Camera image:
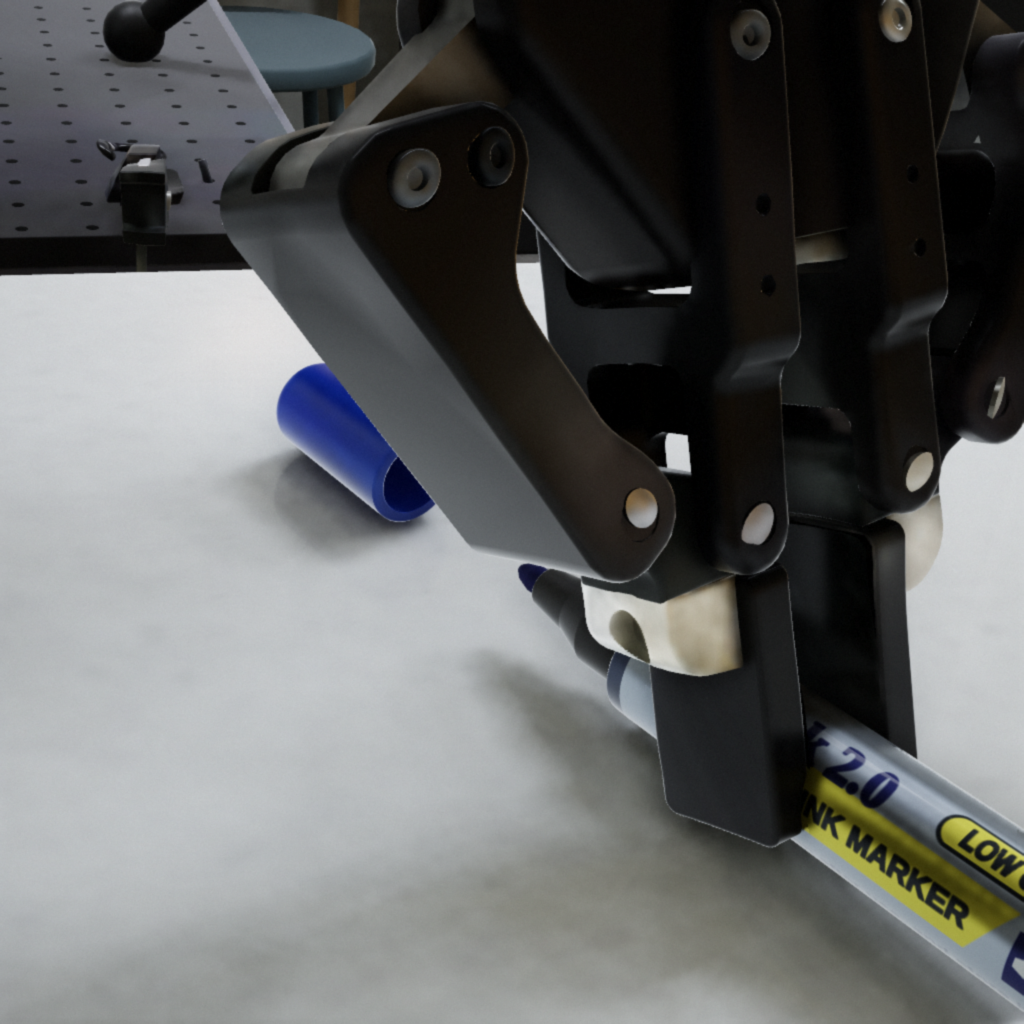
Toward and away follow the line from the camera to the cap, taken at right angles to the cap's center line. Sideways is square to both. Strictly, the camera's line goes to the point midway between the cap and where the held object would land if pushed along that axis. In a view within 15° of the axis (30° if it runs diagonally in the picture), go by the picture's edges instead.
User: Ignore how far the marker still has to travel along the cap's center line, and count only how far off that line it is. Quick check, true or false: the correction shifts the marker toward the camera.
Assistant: False
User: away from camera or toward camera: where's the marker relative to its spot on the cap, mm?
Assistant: toward camera, 3.1 mm
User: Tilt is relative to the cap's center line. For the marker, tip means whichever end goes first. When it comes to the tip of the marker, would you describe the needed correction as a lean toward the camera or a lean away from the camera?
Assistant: Toward
